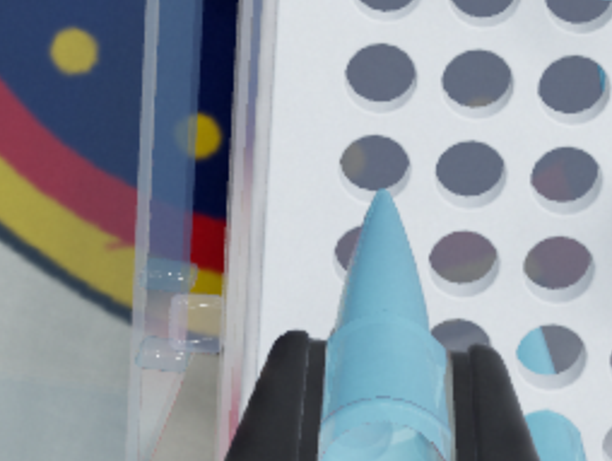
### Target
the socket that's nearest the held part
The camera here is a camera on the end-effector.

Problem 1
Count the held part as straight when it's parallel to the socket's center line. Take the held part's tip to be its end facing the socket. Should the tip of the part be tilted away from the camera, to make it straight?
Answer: No
